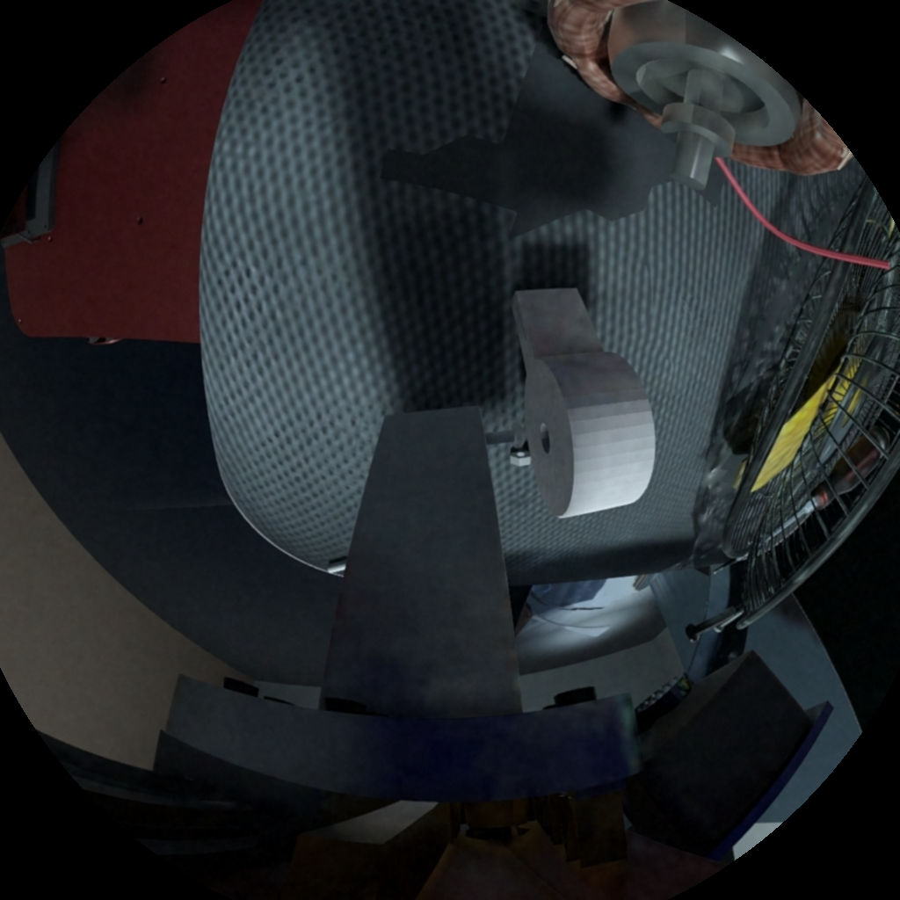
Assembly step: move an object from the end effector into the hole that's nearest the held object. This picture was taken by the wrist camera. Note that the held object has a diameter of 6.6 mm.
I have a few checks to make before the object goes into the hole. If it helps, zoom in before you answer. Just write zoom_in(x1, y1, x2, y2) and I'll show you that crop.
zoom_in(460, 390, 560, 490)
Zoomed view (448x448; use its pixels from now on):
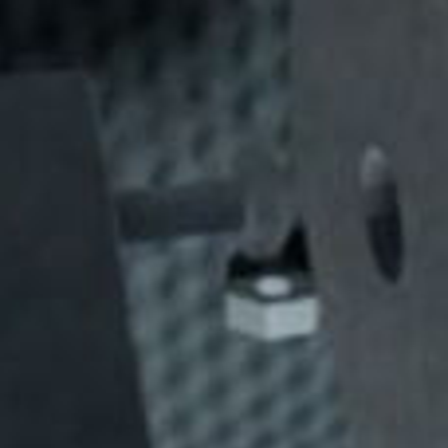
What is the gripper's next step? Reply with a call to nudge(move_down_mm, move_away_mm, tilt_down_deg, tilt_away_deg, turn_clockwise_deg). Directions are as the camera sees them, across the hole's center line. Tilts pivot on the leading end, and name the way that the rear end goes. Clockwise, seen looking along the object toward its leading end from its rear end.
nudge(1.8, -2.9, 1, 0, 0)
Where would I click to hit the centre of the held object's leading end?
(287, 197)
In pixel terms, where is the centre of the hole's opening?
(381, 215)
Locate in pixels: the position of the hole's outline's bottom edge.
(391, 285)
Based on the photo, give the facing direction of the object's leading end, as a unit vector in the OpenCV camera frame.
[0.99, -0.12, -0.01]
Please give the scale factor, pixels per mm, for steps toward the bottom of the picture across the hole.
17.8
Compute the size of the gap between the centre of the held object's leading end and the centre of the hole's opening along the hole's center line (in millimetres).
4.7 mm
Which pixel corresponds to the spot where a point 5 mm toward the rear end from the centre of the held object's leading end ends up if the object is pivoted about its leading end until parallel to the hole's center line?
(203, 209)
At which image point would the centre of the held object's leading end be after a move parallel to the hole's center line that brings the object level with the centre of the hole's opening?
(364, 186)
